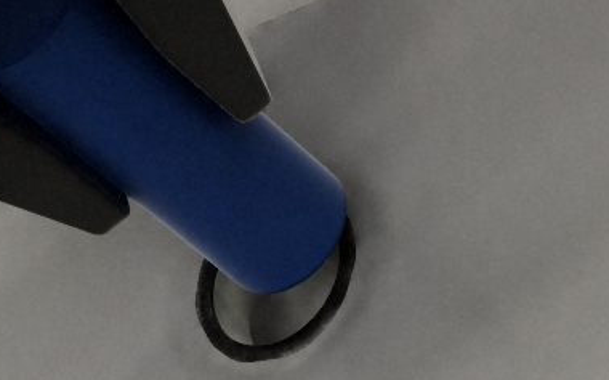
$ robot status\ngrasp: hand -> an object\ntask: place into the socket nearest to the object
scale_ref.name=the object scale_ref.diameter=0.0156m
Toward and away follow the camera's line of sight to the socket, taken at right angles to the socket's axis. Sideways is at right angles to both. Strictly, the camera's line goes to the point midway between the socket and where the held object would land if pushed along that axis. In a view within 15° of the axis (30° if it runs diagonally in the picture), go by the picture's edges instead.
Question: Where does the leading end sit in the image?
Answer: (288, 231)
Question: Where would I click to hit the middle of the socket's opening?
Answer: (274, 273)
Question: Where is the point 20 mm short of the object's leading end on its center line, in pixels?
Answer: (181, 141)
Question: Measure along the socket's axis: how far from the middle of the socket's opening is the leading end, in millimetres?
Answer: 4.9 mm
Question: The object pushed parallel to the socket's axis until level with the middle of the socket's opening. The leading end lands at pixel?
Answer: (313, 249)
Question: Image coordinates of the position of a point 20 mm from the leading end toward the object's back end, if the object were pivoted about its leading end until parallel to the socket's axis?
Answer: (183, 154)
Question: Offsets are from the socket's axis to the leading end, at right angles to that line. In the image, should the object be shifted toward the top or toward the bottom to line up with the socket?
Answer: Toward the bottom
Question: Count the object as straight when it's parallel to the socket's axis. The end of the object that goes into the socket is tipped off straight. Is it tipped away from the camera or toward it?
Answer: toward
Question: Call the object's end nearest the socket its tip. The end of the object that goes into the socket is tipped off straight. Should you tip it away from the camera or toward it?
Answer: away
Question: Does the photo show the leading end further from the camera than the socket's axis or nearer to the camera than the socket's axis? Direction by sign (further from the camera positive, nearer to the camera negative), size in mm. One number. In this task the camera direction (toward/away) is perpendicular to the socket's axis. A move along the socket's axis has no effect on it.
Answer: -2.6
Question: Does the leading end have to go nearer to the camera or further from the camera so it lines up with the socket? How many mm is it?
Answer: 2.6 mm further
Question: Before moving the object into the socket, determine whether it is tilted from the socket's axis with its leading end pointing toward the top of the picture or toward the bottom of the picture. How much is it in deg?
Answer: 2.7 degrees down
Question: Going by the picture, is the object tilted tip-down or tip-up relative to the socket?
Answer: tip-down
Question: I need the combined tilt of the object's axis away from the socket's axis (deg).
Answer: 4.6
